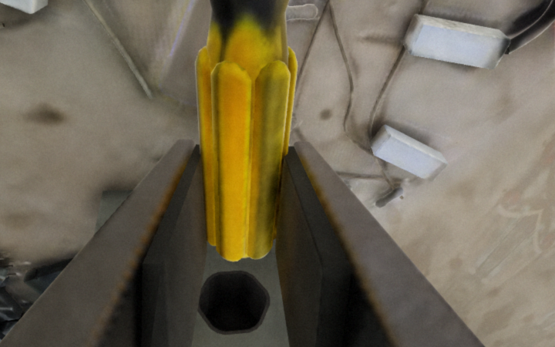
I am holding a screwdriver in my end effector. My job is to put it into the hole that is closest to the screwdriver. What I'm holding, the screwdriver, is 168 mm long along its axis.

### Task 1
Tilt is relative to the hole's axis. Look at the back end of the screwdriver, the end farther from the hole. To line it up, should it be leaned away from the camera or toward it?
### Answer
Toward it

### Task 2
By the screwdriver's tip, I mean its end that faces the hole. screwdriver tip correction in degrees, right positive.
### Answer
-3.4

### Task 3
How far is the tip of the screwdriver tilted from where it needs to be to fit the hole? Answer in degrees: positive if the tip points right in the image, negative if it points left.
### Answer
+3.4°
